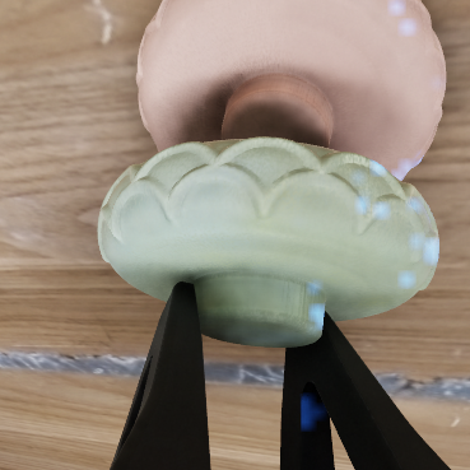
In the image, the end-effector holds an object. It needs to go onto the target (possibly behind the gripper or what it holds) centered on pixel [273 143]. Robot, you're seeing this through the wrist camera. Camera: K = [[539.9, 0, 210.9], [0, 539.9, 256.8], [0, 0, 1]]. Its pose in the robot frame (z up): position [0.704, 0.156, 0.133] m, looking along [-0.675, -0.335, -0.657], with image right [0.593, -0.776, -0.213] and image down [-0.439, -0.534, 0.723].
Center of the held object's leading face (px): [265, 213]
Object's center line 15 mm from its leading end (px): [259, 280]
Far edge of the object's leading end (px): [247, 261]
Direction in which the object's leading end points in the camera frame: [0.11, -0.93, 0.34]
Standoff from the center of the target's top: 21.5 mm
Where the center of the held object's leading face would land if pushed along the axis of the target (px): [278, 152]
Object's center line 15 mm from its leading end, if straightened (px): [254, 264]
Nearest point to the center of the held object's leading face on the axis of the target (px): [259, 203]
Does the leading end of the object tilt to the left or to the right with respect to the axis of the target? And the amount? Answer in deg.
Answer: 7 degrees left
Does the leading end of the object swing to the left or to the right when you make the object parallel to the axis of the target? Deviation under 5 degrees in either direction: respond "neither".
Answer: Right
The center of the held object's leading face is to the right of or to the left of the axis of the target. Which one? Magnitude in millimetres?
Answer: 1.8 mm right
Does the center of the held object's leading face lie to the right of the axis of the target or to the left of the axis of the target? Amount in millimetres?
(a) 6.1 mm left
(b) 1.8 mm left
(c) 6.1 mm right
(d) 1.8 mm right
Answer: d
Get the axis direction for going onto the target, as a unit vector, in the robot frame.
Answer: [0.00, 0.00, -1.00]
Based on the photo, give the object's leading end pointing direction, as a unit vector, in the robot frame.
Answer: [0.25, 0.30, -0.92]
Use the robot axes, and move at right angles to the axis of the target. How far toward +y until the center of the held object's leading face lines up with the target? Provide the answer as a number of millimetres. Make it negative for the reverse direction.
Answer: 2.7
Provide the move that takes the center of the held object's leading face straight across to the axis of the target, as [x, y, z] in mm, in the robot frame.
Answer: [0.9, 2.7, 0.0]
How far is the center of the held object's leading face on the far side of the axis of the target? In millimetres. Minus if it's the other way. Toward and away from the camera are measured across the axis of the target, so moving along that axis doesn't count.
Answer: 2.2
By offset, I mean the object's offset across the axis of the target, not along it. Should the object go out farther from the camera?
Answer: No
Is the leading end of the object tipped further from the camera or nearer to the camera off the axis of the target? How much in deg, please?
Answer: 22 degrees nearer
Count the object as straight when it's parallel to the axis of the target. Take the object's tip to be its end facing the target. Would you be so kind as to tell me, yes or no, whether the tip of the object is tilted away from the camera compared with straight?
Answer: No
